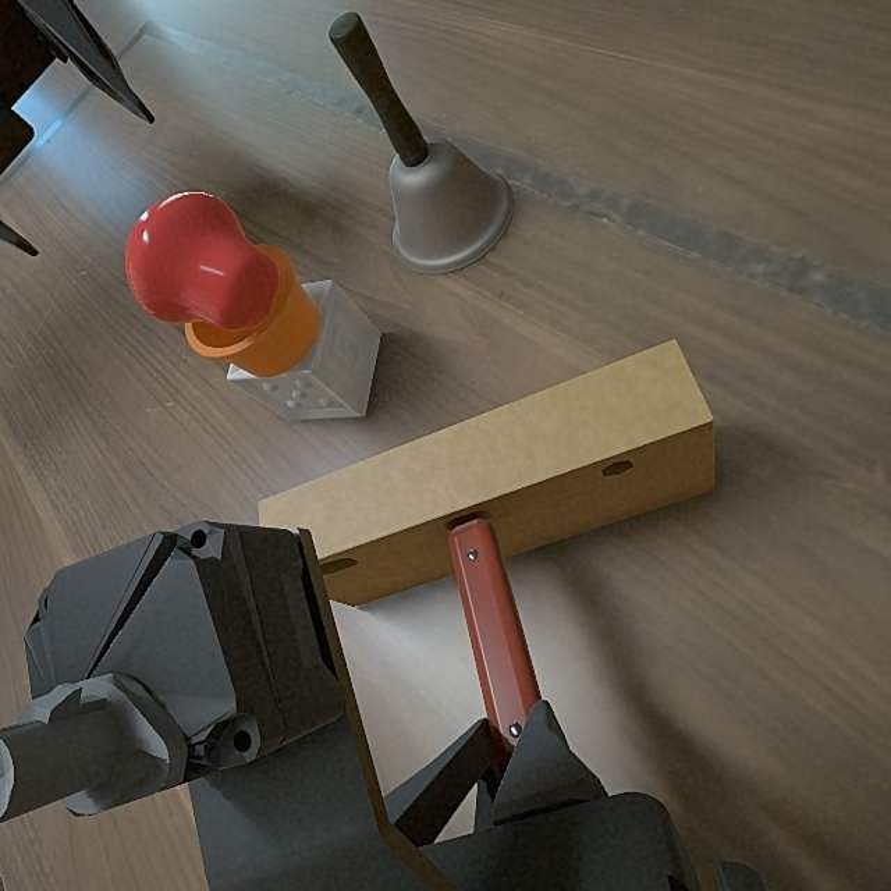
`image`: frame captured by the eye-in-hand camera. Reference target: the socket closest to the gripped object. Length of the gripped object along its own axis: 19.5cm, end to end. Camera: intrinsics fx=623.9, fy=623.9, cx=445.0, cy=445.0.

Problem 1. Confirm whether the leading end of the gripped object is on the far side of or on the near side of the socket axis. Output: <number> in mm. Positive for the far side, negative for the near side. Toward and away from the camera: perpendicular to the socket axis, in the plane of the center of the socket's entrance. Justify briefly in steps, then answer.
Leading end at (469,525), socket at (467,520)
Gap along the axis ≈ 3.6 mm
Pushed straight in, it lands at (467,516)
Its miss has a component of 4.0 px to the near side
Scale that way ≈ 1.0 px/mm
Offset = 4.0 / 1.0 = 4.0 mm
Final answer: -4.0
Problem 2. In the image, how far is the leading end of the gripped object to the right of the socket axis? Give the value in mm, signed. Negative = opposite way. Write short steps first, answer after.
Leading end at (469,525), socket at (467,520)
Gap along the axis ≈ 3.6 mm
Pushed straight in, it lands at (467,516)
Its miss has a component of 1.0 px right
Scale that way ≈ 2.73 px/mm
Offset = 1.0 / 2.73 = 0.4 mm
Final answer: 0.4
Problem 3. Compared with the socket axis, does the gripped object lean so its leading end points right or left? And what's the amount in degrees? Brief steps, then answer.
Leading end at (469,525)
50 mm back along its center line: (504,663)
If it were straight, that would be at (503,667)
The difference has a component of 1.7 px right
At about 3.14 px/mm, that's 1.7 / 3.14 = 0.5 mm
Its back end leans asin(0.5 / 50) = 1° that way, so its leading end points left
Final answer: left, 1 degree
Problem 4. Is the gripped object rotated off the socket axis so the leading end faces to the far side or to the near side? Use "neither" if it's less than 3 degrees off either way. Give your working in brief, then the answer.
If it were straight, the gripped object would be seen about 69° from end-on
It's seen about 63° from end-on
Its back end leans 69 - 63 = 6° to the near side, so its leading end points to the far side
Final answer: far side
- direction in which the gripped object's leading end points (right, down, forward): [-0.20, -0.80, 0.57]
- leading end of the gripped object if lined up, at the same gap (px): (469,529)
